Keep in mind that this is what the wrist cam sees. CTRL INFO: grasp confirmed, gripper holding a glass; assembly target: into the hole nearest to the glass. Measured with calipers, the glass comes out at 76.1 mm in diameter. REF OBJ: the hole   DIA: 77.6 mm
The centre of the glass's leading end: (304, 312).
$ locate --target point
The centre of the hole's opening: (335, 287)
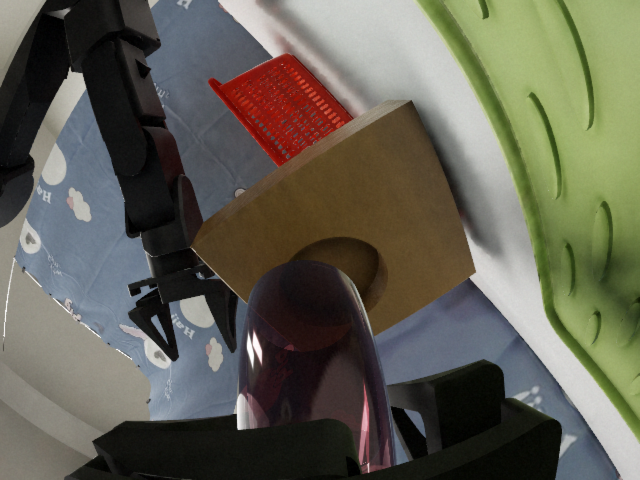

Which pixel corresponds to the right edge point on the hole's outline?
(388, 273)

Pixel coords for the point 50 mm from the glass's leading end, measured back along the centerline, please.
(308, 363)

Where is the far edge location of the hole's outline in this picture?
(341, 325)

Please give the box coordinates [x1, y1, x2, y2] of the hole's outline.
[278, 236, 387, 326]

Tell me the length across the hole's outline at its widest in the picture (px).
111 px

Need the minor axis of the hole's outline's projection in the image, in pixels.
87 px

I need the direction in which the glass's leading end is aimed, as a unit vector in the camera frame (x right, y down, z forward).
[-0.09, -0.32, 0.94]

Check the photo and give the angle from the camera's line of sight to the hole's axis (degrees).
39°

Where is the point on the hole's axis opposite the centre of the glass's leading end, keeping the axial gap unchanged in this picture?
(338, 297)

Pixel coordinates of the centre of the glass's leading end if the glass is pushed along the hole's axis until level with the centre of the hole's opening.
(302, 300)

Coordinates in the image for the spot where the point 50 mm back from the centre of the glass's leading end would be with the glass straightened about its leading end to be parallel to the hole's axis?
(314, 372)

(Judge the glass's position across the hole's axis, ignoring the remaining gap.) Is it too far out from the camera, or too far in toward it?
Too far out from the camera, 5.7 mm.

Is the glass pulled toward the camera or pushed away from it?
pushed

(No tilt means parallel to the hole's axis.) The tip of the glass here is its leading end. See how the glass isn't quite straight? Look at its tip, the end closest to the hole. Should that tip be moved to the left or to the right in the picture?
Left

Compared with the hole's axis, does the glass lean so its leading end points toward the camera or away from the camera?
Away

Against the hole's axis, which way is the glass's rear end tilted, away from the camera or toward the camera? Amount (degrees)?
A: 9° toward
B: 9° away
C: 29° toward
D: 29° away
A
